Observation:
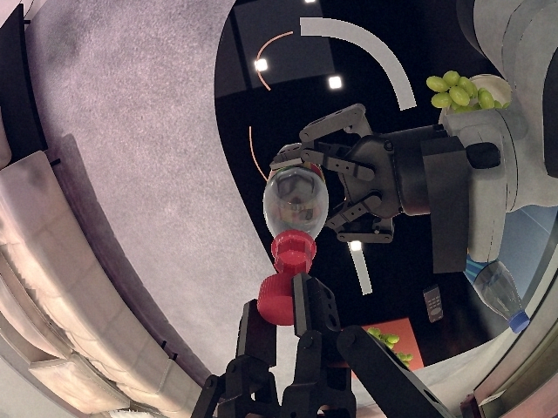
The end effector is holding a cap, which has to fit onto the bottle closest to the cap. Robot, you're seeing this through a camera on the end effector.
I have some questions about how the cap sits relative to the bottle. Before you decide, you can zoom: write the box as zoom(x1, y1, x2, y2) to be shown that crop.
zoom(240, 240, 340, 340)
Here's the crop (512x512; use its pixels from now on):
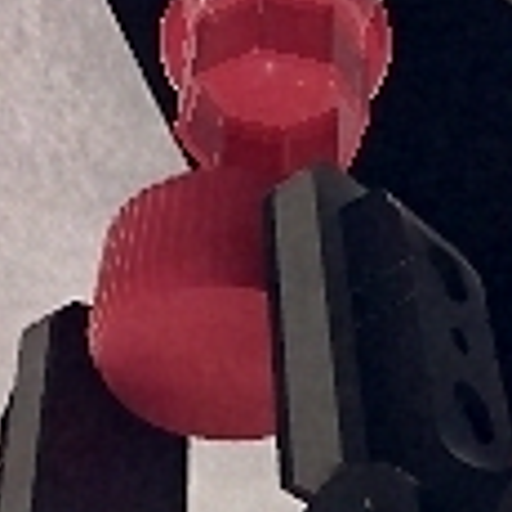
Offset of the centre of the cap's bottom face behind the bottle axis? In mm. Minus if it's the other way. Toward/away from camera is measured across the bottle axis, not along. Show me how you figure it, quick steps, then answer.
Leading end at (233, 263), bottle at (271, 125)
Gap along the axis ≈ 21.0 mm
Pushed straight on, it lands at (241, 145)
Its miss has a component of 21.0 px away from the viewer
Scale that way ≈ 5.93 px/mm
Offset = 21.0 / 5.93 = 3.5 mm
Answer: 3.5
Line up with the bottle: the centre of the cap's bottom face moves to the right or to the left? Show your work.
Leading end at (233, 263), bottle at (271, 125)
Gap along the axis ≈ 21.0 mm
Pushed straight on, it lands at (241, 145)
Its miss has a component of 28.6 px to the left
Scale that way ≈ 7.82 px/mm
Offset = 28.6 / 7.82 = 3.7 mm
Answer: Right
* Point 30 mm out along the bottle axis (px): (263, 301)
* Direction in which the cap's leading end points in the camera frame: [0.07, -0.47, 0.88]
